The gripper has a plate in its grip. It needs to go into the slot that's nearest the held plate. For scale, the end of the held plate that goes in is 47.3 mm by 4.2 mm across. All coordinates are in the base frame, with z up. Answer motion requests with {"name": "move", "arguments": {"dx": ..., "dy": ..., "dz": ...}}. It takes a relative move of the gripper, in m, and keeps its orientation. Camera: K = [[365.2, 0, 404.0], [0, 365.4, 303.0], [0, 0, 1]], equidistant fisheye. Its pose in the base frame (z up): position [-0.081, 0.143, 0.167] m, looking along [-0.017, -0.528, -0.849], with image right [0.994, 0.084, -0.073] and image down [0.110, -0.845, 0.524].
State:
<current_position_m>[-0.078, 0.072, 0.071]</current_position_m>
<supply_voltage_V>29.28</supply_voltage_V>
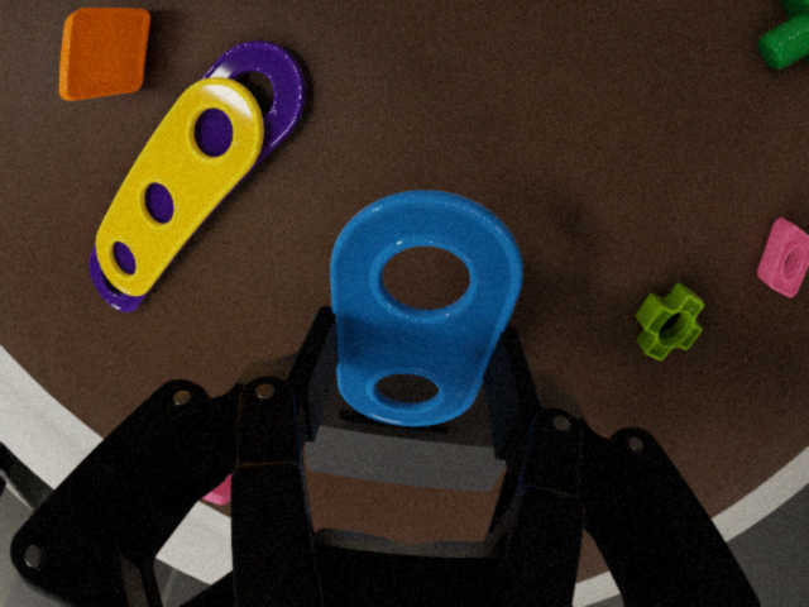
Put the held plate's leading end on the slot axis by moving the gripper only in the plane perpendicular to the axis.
{"name": "move", "arguments": {"dx": -0.003, "dy": 0.000, "dz": -0.004}}
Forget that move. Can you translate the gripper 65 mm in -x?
{"name": "move", "arguments": {"dx": -0.065, "dy": 0.000, "dz": 0.000}}
